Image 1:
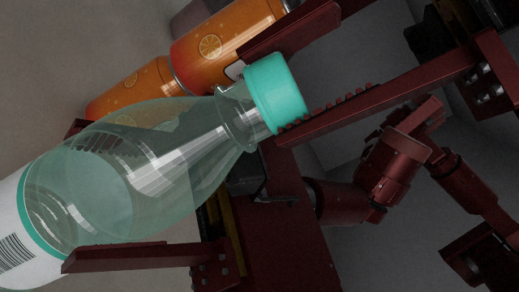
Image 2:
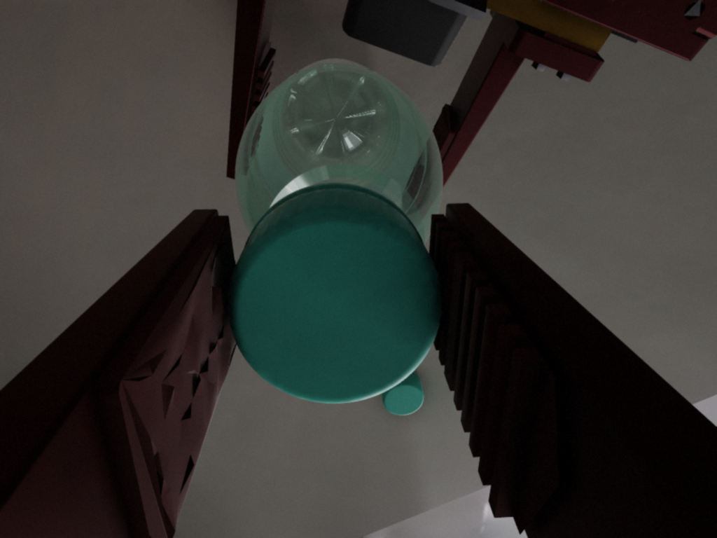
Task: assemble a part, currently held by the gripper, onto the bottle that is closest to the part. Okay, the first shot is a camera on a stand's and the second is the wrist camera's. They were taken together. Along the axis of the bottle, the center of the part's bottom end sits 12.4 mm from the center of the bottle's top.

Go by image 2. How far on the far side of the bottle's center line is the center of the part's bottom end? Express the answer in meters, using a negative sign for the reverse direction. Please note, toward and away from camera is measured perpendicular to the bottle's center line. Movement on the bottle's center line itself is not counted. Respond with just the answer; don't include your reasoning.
+0.0003

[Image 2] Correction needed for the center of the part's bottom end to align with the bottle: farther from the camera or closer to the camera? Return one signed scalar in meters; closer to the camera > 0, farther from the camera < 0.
+0.0003

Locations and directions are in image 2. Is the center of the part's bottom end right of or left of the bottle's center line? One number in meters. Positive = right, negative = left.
-0.0018

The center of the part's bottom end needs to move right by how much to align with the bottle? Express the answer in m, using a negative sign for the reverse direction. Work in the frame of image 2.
+0.0018

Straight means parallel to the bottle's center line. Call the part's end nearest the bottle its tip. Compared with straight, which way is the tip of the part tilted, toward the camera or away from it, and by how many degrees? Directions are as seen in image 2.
Away from the camera, 5.5°

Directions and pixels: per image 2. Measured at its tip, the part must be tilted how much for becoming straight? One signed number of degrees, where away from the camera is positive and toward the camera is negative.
-5.5°

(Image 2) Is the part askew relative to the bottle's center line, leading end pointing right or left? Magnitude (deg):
Left, 0.3°

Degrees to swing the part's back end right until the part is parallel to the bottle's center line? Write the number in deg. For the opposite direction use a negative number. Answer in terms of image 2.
-0.3
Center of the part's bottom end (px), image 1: (260, 101)
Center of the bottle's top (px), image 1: (238, 118)
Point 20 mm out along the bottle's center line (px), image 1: (277, 97)
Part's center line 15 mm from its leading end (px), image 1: (291, 86)
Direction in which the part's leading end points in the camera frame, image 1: [-0.89, 0.42, 0.20]
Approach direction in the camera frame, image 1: [-0.86, 0.43, 0.29]
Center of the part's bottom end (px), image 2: (335, 274)
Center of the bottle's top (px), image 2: (343, 246)
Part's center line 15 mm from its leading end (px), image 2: (336, 309)
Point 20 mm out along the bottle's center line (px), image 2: (346, 292)
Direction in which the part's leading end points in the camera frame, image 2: [-0.06, -0.34, 0.94]
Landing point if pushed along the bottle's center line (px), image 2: (335, 247)
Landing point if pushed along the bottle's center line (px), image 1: (237, 114)

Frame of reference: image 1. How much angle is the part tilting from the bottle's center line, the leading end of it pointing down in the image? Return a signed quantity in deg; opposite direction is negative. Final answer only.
-1.8

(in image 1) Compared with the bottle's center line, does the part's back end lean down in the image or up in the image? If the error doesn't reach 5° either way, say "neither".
neither

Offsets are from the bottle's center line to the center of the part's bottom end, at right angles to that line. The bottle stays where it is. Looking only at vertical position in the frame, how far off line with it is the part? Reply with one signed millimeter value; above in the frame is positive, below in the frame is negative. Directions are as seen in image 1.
+1.8 mm

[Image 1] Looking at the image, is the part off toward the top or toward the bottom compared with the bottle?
It's off toward the top of the image.
